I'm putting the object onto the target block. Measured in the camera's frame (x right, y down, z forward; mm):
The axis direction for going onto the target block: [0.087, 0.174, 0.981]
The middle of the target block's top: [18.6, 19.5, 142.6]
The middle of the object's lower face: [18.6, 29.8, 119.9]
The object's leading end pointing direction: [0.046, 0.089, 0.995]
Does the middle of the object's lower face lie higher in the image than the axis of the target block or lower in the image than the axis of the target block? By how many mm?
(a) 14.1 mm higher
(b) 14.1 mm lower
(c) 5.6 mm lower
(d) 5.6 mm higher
b

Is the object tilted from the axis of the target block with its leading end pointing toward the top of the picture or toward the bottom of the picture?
Up

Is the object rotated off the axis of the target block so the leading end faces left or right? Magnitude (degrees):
Left, 2 degrees

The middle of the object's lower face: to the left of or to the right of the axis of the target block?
Right
